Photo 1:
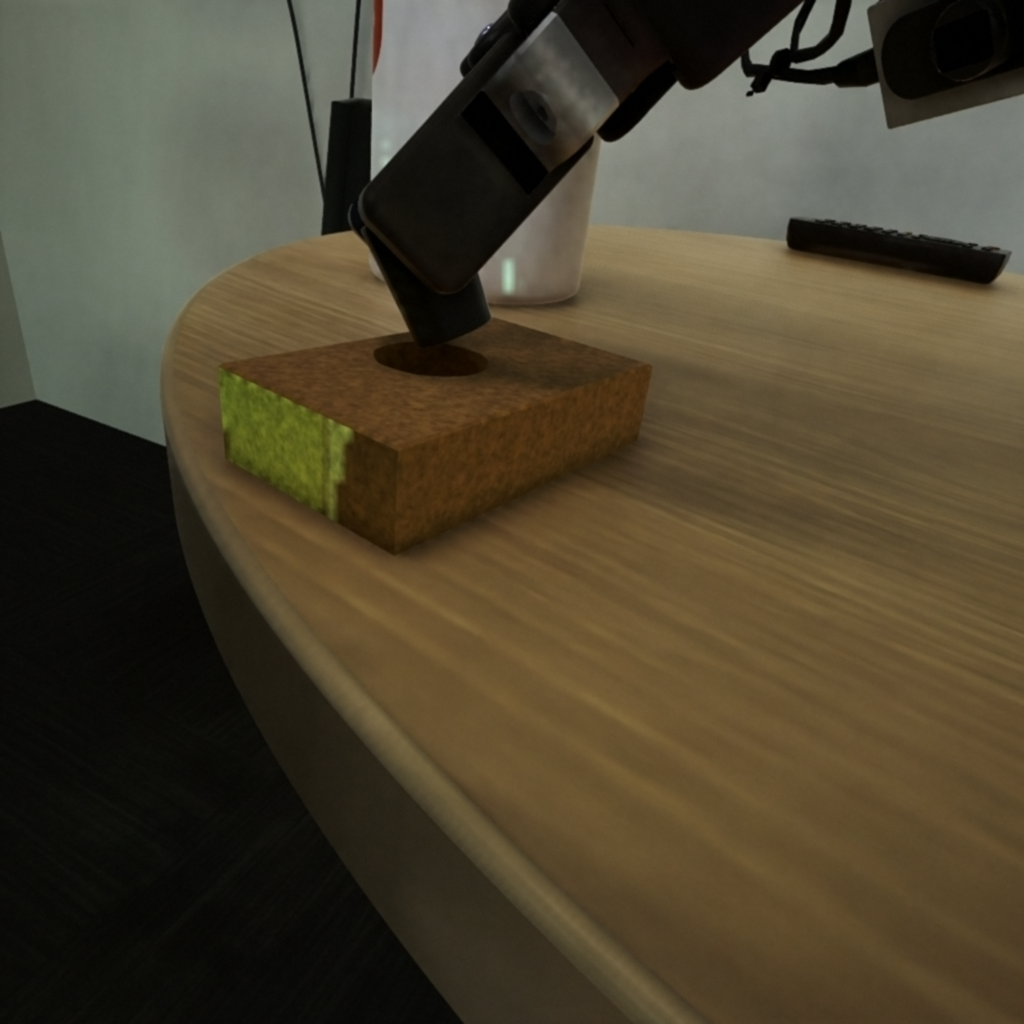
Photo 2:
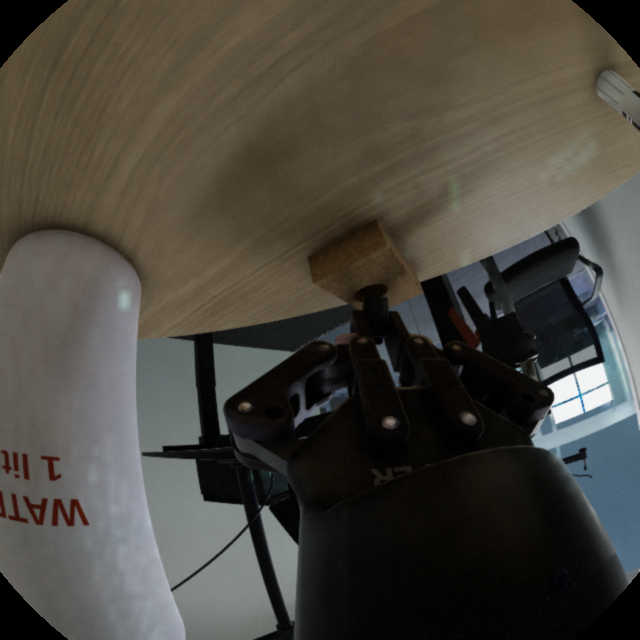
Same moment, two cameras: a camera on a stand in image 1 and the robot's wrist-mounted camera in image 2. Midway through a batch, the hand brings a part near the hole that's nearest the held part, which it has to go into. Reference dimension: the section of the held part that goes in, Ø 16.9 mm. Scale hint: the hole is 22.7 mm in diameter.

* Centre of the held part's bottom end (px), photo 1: (454, 333)
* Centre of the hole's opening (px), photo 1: (432, 358)
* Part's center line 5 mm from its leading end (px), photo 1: (444, 308)
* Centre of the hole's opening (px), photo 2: (370, 293)
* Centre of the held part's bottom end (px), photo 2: (375, 297)
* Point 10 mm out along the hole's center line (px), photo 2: (375, 307)
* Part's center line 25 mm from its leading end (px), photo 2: (374, 338)
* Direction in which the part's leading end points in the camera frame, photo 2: [0.01, -1.00, -0.02]
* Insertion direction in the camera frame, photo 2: [-0.19, -0.90, 0.39]
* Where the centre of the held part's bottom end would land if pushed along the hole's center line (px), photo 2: (373, 290)
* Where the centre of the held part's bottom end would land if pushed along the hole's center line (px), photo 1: (452, 359)

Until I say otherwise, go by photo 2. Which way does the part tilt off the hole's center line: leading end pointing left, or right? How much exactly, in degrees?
Right, 18°

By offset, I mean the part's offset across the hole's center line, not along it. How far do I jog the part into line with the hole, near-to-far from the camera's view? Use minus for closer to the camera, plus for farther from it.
+4 mm

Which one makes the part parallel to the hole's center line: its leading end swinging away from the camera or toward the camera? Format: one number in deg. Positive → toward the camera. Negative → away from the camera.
-20

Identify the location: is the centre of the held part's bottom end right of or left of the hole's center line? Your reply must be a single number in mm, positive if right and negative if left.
2

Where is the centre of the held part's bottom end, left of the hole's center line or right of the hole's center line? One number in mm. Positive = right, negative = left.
2
